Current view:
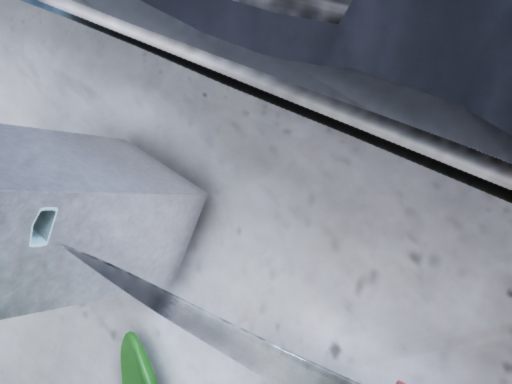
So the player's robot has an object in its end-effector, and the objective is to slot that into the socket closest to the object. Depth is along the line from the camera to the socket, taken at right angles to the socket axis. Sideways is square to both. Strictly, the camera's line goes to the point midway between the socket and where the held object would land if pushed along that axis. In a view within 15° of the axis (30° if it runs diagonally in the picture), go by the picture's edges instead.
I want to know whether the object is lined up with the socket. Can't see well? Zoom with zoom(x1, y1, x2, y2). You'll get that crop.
zoom(0, 170, 140, 310)
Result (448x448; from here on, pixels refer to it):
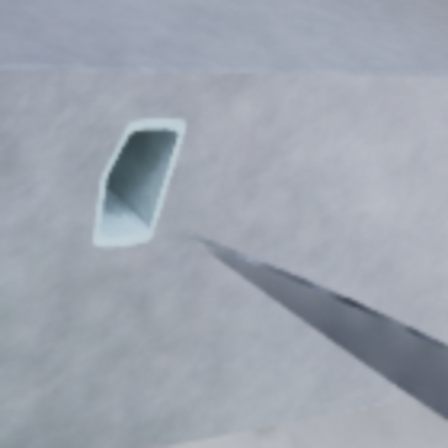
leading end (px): (191, 235)
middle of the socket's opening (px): (134, 183)
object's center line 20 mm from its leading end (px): (421, 364)
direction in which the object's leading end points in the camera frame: [-0.88, -0.42, 0.22]
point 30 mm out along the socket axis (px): (371, 406)
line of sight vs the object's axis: 61°
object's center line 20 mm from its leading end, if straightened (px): (352, 387)
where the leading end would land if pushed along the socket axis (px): (137, 185)
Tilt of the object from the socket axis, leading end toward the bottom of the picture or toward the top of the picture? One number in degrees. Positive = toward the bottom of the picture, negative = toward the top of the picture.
12
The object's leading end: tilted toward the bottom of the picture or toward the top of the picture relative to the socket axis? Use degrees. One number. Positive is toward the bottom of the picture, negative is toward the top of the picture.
12
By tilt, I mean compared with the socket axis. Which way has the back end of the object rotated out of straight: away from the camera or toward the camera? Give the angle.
Away from the camera, 15°
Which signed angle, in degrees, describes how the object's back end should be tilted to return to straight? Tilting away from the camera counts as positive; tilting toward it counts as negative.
-15°
